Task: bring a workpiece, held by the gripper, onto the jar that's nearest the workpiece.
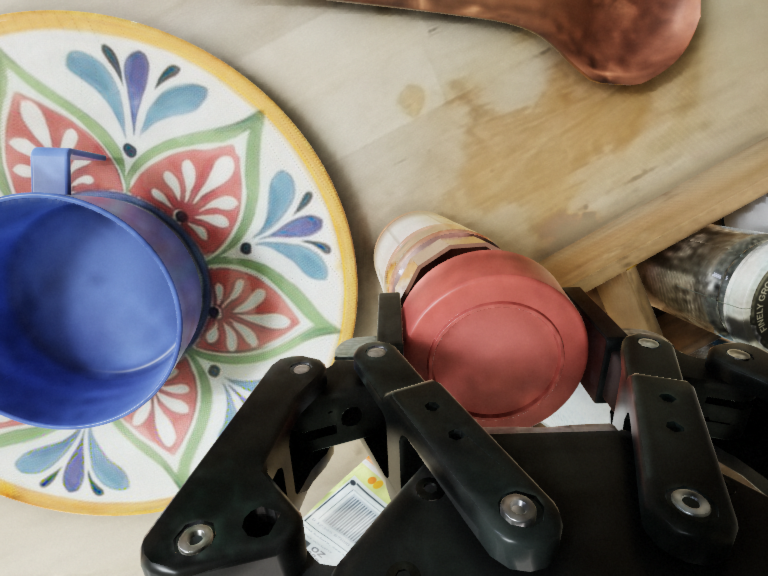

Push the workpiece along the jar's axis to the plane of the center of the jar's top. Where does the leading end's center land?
(472, 319)

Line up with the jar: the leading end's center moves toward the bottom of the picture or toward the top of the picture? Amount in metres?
up, 0.0031 m

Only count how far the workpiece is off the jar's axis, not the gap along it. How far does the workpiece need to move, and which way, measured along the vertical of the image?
3.1 mm toward the top

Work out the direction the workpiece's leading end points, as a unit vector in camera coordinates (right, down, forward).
[0.00, -0.39, 0.92]

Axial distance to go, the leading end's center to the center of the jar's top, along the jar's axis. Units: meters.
0.0125 m

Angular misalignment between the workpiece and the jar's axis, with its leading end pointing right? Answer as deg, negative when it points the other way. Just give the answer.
5.7

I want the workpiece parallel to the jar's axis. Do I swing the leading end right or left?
left

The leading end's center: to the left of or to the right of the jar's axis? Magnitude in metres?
right, 0.0011 m

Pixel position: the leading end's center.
(482, 331)

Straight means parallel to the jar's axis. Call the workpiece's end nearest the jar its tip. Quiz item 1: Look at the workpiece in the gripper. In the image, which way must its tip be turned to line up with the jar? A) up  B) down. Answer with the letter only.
B

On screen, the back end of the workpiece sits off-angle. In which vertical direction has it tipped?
Down

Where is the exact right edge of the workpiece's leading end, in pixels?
(568, 332)

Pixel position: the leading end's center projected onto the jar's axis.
(480, 322)

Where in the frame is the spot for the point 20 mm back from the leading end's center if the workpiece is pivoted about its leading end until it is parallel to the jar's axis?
(504, 352)

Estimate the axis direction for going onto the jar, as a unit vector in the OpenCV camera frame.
[-0.10, -0.23, 0.97]

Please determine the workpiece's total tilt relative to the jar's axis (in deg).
11.3 degrees
